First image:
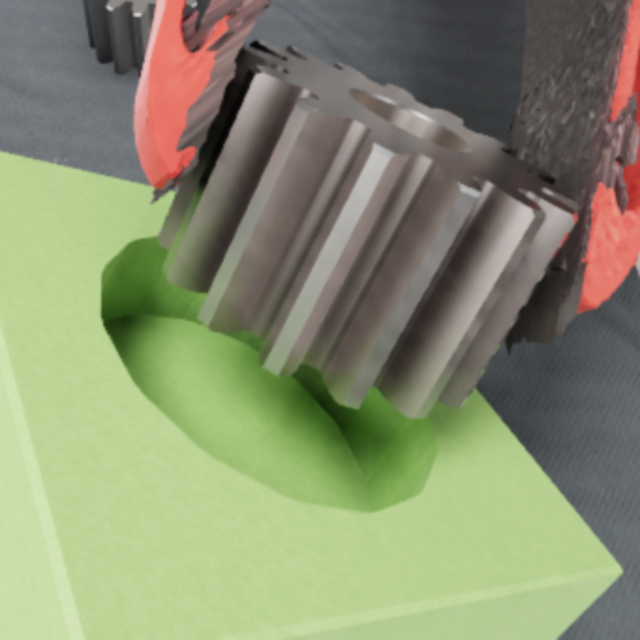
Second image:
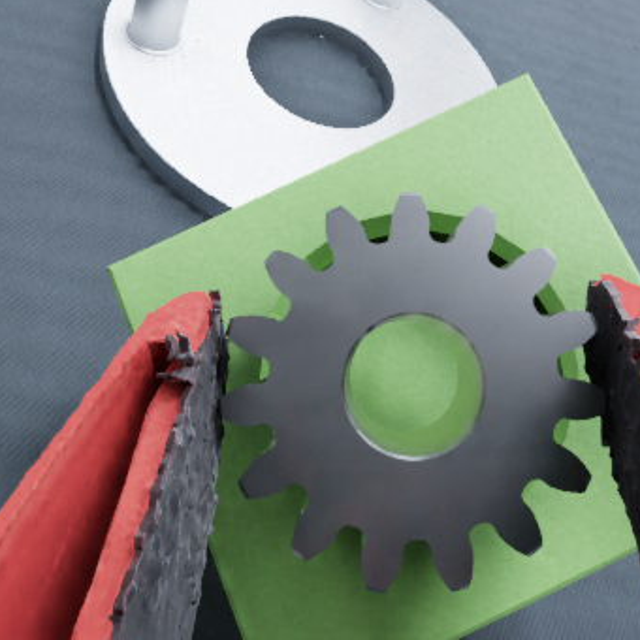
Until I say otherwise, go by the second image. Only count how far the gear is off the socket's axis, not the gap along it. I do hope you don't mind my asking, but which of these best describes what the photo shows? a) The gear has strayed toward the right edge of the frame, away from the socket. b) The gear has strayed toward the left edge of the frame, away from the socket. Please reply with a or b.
b
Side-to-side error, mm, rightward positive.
-1.6 mm
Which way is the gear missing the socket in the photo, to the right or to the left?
It's missing it to the left.
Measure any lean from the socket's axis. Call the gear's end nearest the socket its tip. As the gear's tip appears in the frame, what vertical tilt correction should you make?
Tip tilted down
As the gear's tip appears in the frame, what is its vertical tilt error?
Tip tilted up
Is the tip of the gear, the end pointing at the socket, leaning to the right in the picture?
No
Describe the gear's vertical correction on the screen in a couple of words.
Move it up
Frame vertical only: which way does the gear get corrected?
Toward the top
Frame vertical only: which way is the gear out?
Toward the bottom
